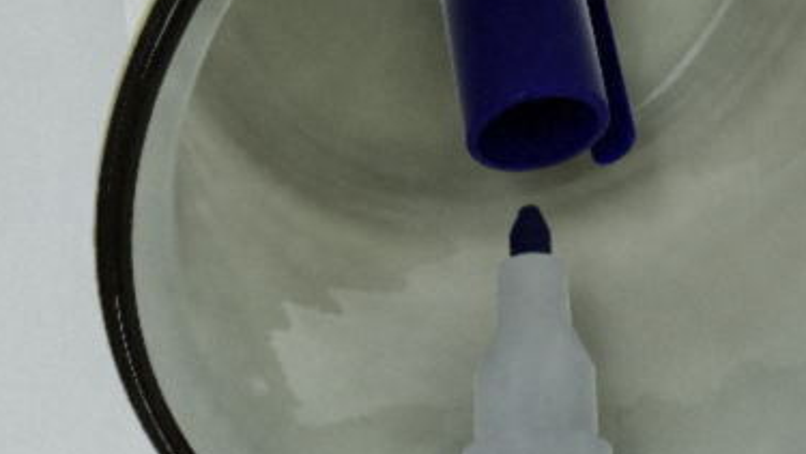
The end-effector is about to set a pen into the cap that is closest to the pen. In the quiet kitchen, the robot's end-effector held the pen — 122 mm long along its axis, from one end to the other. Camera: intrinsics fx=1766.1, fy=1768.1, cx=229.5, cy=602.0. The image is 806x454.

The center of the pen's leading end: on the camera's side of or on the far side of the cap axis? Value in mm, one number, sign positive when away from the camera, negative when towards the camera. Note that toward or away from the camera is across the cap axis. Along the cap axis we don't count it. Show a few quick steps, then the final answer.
Leading end at [529, 205], cap at [537, 132]
Gap along the axis ≈ 8.4 mm
Pushed straight in, it lands at [516, 137]
Its miss has a component of 0.2 px away from the camera
Scale that way ≈ 4.93 px/mm
Offset = 0.2 / 4.93 = 0.0 mm
Final answer: 0.0
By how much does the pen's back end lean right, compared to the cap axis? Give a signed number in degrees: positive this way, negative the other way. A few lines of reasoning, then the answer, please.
Leading end at [529, 205]
20 mm back along its center line: [534, 377]
If it were straight, that would be at [559, 373]
The difference has a component of 26.0 px left
At about 9.82 px/mm, that's 26.0 / 9.82 = 2.6 mm
Its back end leans asin(2.6 / 20) = 7° that way, so its leading end points right
Final answer: -7
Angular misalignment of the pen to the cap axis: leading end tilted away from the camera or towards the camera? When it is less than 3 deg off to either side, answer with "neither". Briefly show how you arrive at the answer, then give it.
Leading end at [529, 205]
20 mm back along its center line: [534, 377]
If it were straight, that would be at [559, 373]
The difference has a component of 0.4 px away from the camera
At about 3.95 px/mm, that's 0.4 / 3.95 = 0.1 mm
Its back end leans asin(0.1 / 20) = 0° that way
Final answer: neither
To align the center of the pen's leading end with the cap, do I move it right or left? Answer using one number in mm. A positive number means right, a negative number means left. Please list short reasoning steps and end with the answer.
Leading end at [529, 205], cap at [537, 132]
Gap along the axis ≈ 8.4 mm
Pushed straight in, it lands at [516, 137]
Its miss has a component of 21.5 px left
Scale that way ≈ 9.42 px/mm
Offset = 21.5 / 9.42 = 2.3 mm
Final answer: 2.3
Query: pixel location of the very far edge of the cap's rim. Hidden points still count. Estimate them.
[543, 164]
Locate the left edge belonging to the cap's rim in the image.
[477, 147]
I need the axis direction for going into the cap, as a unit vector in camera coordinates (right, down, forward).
[-0.11, -0.94, 0.32]
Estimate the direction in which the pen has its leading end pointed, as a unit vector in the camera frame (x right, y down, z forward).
[0.02, -0.96, 0.28]
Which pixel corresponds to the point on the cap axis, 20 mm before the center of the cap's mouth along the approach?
[568, 296]
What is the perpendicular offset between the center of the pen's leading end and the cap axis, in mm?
2.3
